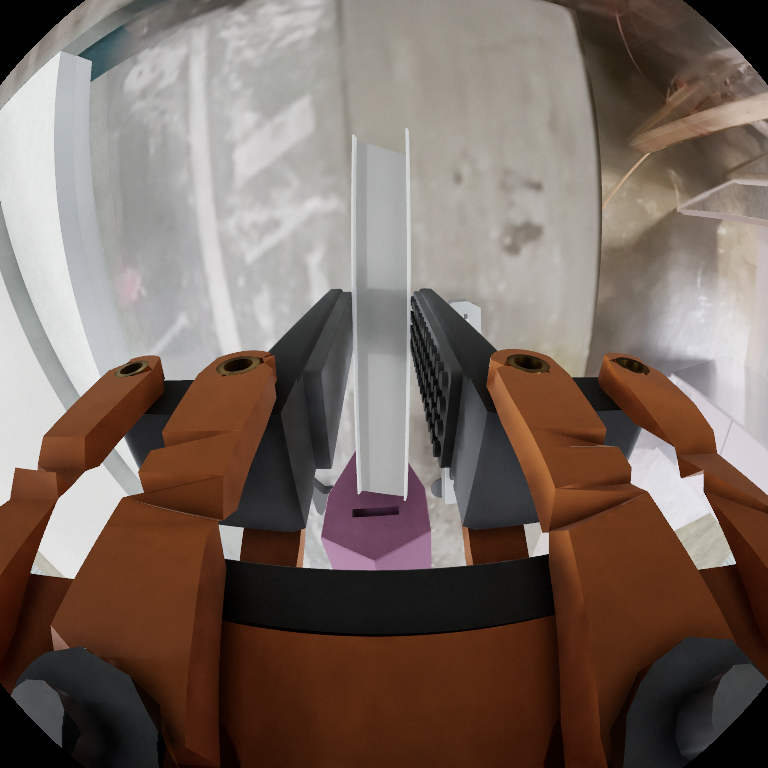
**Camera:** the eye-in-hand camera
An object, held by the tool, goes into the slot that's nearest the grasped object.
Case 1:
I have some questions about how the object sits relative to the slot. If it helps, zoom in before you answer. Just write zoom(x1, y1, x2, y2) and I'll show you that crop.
zoom(210, 320, 500, 610)
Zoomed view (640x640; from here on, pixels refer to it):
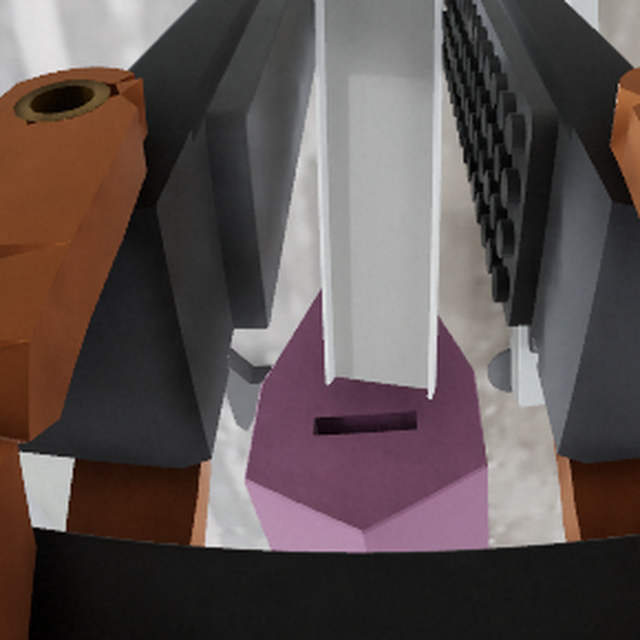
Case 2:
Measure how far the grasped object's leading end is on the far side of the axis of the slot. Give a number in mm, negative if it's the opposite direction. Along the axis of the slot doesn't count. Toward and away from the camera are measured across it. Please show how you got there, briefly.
Leading end at (380, 386), slot at (364, 423)
Gap along the axis ≈ 15.6 mm
Pushed straight in, it lands at (389, 441)
Its miss has a component of 21.3 px to the near side
Scale that way ≈ 3.7 px/mm
Offset = 21.3 / 3.7 = 5.8 mm
Final answer: -5.8
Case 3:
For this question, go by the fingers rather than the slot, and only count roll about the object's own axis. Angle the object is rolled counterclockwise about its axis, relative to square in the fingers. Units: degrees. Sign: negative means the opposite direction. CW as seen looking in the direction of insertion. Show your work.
Across its leading end, its midline runs from (329, 378) to (433, 392)
Square in the fingers, that would run from (326, 386) to (434, 385)
So it's rolled about 15° clockwise
Final answer: -15
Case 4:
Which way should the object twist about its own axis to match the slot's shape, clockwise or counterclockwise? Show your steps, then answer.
Across its leading end, its midline runs from (329, 378) to (433, 392)
Matched to the slot, that would run from (326, 385) to (434, 385)
So it's rolled about 14° clockwise
Final answer: counterclockwise
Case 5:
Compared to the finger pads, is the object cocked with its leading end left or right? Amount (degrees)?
0 degrees
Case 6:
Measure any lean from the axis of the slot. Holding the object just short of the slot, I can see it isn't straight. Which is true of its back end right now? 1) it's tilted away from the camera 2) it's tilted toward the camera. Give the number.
1
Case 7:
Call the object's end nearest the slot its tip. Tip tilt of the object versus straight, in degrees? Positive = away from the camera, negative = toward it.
-10°
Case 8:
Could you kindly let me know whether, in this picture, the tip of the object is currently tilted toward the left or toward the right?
The tip is tilted toward the left.
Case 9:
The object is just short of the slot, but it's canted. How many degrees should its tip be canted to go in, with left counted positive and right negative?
-7°
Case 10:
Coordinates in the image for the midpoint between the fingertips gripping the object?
(377, 3)
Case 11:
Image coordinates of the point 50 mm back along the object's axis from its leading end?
(378, 114)
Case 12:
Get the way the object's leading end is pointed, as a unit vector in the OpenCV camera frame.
[0.00, 0.96, 0.26]
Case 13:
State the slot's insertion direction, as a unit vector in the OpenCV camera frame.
[0.10, 0.89, 0.44]
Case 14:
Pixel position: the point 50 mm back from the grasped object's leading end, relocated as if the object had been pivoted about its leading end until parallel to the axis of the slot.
(343, 137)
